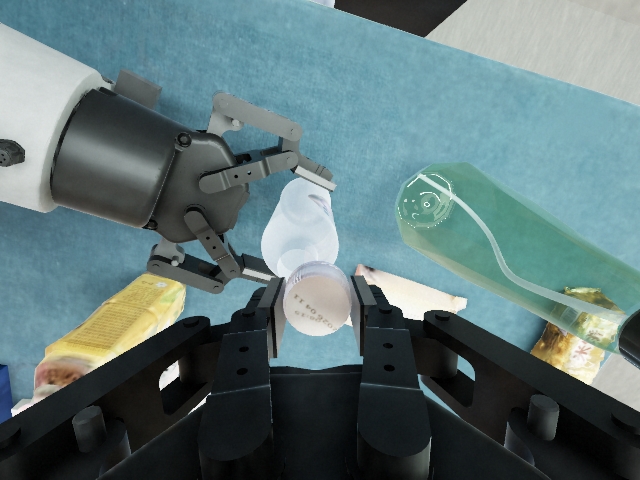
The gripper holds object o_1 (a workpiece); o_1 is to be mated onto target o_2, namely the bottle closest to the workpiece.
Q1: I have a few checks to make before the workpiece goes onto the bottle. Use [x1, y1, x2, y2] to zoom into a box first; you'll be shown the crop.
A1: [250, 230, 380, 360]
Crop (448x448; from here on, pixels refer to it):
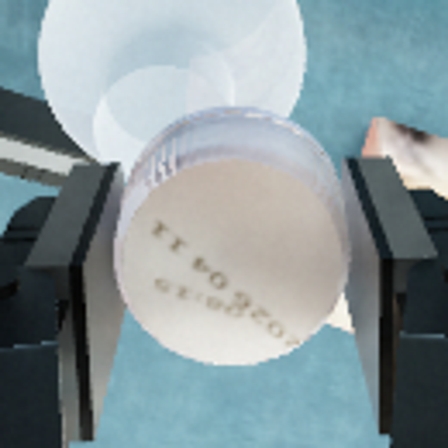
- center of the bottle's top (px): (163, 130)
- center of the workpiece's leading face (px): (233, 210)
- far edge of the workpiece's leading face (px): (228, 311)
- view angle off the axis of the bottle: 25°
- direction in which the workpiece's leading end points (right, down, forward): [-0.01, -0.21, 0.98]
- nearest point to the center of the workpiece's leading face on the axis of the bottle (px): (153, 222)
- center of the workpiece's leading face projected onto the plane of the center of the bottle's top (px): (229, 120)
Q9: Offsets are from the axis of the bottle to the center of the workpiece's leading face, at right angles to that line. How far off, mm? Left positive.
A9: -11.8 mm
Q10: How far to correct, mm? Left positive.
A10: 11.8 mm
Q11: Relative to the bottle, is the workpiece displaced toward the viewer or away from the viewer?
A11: Toward the viewer
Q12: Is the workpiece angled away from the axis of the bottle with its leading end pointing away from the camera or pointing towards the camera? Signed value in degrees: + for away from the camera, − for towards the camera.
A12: +7
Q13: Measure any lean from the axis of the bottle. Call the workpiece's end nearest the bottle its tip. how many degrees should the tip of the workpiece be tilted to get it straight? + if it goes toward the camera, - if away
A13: +7°
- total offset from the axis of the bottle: 12.0 mm
